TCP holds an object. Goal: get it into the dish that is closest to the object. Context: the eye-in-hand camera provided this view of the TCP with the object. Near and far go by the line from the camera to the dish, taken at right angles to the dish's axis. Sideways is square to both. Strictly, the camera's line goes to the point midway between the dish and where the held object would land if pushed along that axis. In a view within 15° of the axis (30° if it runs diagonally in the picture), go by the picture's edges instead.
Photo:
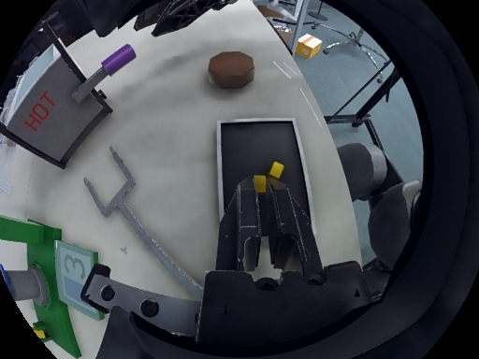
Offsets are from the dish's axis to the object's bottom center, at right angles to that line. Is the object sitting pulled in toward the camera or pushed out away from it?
Pulled in toward the camera, 12 mm.

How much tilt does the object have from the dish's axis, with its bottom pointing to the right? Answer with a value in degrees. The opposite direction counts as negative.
0

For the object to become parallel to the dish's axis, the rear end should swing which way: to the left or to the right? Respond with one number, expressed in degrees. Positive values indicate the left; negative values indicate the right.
0

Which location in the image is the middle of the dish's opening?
(264, 172)

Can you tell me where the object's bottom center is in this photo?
(258, 186)

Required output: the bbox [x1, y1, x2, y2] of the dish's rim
[220, 120, 312, 240]

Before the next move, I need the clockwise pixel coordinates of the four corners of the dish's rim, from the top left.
(220, 122), (292, 120), (312, 230), (225, 240)

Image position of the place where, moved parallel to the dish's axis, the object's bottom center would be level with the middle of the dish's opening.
(258, 188)

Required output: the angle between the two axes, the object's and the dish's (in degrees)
6 degrees
